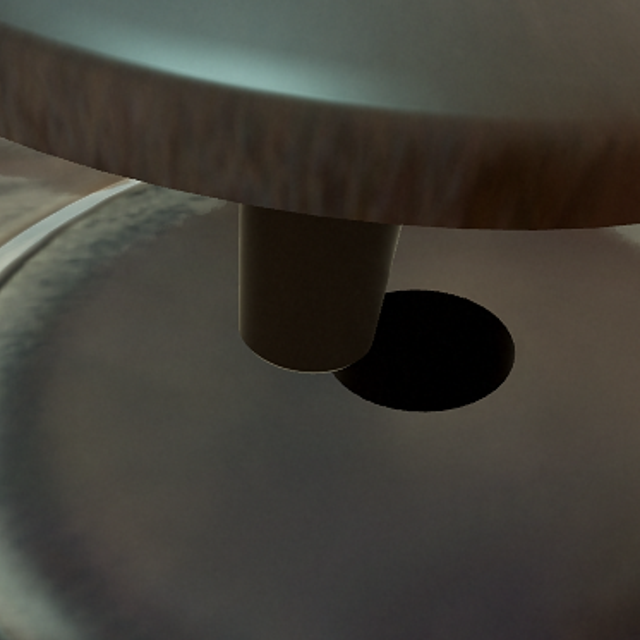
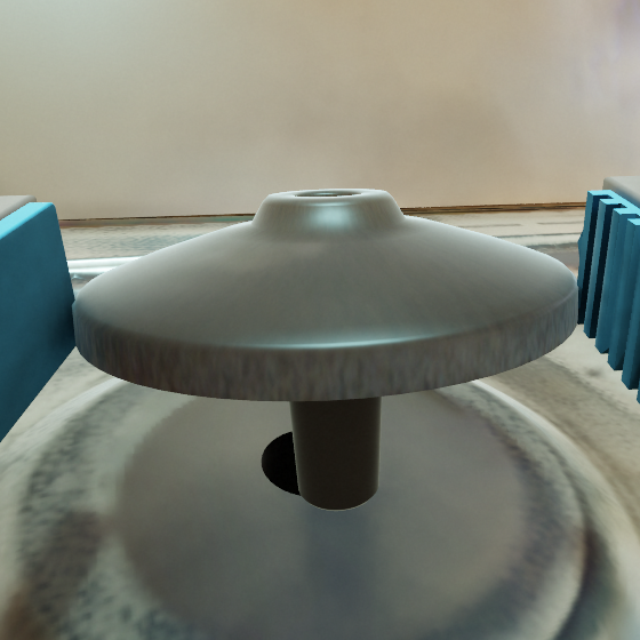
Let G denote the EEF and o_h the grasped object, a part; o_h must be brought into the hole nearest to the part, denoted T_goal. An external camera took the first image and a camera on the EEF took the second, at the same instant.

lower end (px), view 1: (305, 337)
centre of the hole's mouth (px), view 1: (419, 346)
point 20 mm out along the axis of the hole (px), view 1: (425, 188)
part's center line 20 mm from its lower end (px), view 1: (326, 165)
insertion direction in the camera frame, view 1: [0.02, 0.75, 0.66]
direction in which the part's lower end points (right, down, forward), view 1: [-0.13, 0.80, 0.59]
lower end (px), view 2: (339, 488)
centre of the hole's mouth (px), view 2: (314, 460)
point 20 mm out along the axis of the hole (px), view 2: (321, 371)
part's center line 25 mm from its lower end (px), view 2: (334, 357)
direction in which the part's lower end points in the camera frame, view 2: [0.03, 0.99, 0.15]
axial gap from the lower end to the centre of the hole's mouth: 3.1 mm
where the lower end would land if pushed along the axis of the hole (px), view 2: (337, 502)
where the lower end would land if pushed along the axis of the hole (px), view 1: (306, 358)
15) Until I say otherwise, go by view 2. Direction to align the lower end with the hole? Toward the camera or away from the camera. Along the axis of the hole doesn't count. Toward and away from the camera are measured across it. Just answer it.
away
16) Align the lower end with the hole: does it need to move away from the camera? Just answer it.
yes
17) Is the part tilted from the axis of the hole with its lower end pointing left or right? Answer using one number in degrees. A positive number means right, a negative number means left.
7
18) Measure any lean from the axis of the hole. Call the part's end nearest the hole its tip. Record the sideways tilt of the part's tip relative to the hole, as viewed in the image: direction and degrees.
Right, 7°
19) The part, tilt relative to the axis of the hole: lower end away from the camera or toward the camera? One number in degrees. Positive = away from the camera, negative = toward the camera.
-7
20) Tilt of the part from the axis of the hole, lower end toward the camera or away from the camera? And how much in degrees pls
7° toward
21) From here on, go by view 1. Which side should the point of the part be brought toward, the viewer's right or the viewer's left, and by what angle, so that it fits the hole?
The viewer's right, 8°
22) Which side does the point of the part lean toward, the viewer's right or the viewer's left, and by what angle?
The viewer's left, 8°
